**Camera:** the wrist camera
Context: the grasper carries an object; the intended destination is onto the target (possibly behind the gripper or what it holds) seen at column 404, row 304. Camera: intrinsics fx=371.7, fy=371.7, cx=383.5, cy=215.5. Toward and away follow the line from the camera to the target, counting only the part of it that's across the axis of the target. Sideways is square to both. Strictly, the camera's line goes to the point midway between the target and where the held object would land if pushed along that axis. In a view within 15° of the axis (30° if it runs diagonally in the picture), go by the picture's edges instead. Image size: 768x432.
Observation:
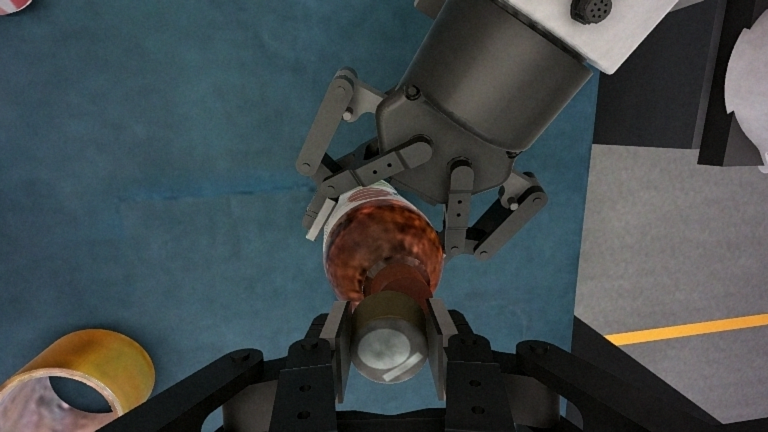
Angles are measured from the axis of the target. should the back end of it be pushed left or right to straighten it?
right
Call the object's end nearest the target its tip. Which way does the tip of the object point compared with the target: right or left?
Right
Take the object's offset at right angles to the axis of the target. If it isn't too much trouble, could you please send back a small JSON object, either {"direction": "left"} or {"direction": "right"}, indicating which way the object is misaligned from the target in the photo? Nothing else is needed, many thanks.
{"direction": "left"}
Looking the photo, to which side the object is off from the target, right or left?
Left
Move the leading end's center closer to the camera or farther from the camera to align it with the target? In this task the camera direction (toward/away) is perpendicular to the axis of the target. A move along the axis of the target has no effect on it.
closer
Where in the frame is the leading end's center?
(388, 323)
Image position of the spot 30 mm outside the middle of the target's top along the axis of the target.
(423, 344)
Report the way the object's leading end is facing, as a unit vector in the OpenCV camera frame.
[-0.01, -0.31, 0.95]
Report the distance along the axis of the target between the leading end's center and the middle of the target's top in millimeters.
4.2 mm
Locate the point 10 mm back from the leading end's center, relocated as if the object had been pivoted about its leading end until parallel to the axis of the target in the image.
(392, 336)
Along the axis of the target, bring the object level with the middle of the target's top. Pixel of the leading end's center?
(386, 318)
